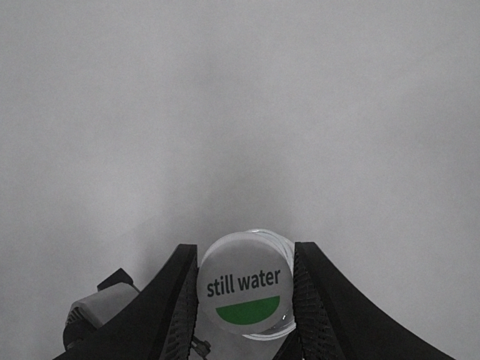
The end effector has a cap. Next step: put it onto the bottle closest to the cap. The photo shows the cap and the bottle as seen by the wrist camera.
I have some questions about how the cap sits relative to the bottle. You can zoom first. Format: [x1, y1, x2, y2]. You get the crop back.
[110, 140, 330, 360]
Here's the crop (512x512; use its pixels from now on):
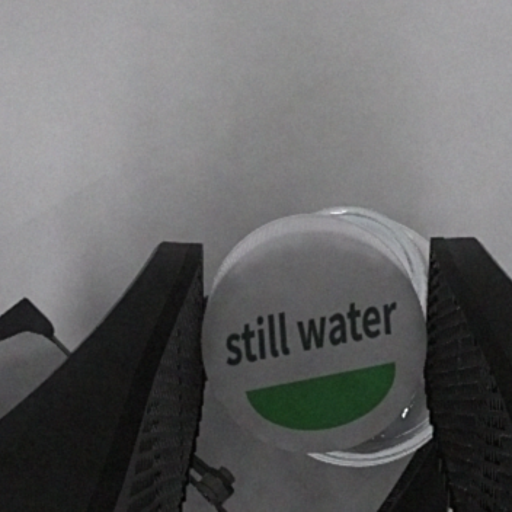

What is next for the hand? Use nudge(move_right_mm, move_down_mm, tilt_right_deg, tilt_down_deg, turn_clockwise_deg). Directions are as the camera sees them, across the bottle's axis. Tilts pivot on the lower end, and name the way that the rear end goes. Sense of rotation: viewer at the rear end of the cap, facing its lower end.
nudge(4.8, -8.8, -5, -26, 0)
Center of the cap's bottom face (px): [312, 317]
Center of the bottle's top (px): [345, 277]
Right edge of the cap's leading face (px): [417, 313]
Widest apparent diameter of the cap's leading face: 211 px
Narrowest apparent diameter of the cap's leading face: 207 px
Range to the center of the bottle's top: 14.7 cm

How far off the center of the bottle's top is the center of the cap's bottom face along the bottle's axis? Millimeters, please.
Hard to tell when looking along the axis: probably 11 to 27 mm. A side view would help.
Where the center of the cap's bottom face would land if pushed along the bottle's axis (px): [318, 331]
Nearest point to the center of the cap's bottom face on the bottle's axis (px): [343, 258]
